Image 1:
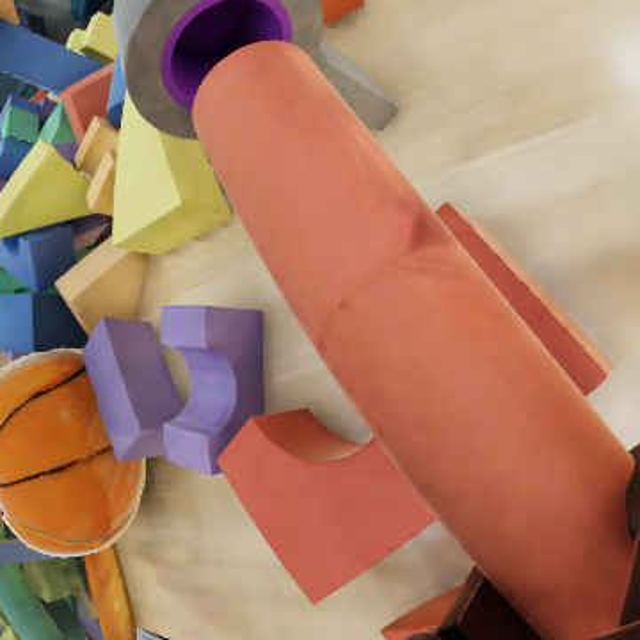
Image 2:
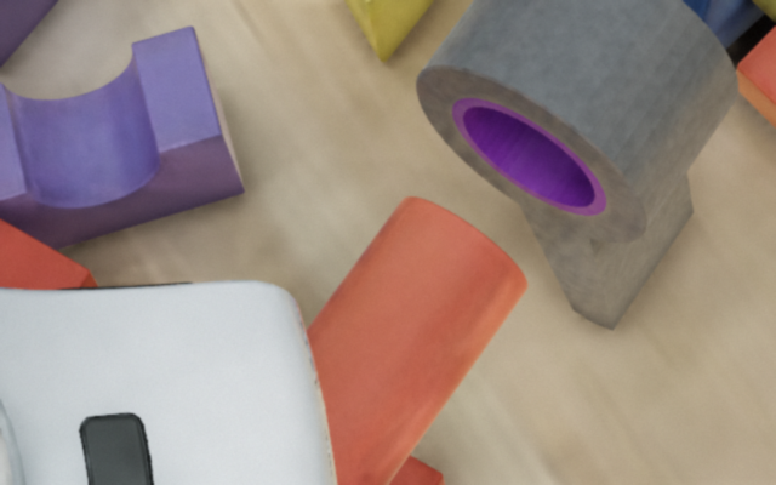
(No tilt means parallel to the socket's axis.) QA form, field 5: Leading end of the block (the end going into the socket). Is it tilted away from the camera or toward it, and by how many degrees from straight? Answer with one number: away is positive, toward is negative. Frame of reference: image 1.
-4°
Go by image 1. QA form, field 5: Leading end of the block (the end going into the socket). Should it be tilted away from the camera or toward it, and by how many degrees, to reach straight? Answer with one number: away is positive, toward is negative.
4°
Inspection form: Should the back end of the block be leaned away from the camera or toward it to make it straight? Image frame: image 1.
The back end should be leaned 4° toward the camera.
